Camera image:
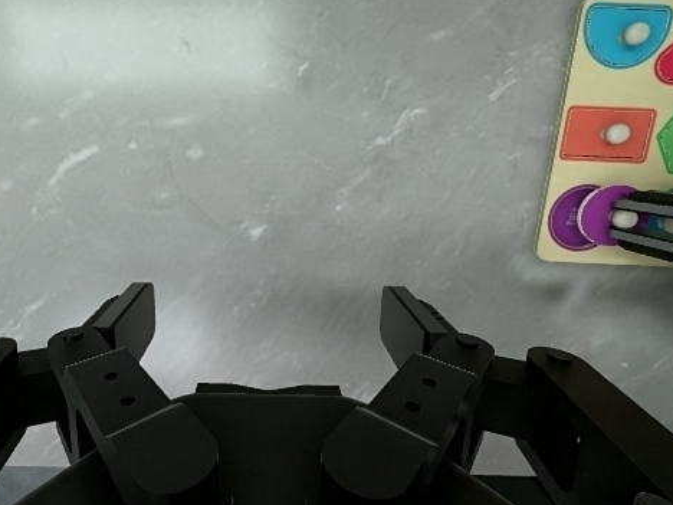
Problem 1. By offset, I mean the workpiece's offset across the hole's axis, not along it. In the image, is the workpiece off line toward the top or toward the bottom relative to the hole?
Toward the top
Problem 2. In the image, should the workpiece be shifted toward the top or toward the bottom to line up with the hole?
Toward the bottom
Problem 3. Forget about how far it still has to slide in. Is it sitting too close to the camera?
No
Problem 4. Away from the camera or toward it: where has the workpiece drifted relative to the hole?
Away from it
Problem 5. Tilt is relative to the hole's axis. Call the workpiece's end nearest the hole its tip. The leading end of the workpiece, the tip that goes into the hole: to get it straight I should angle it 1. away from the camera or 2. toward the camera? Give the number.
2
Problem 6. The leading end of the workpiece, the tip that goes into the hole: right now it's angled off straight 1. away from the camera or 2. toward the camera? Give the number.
1
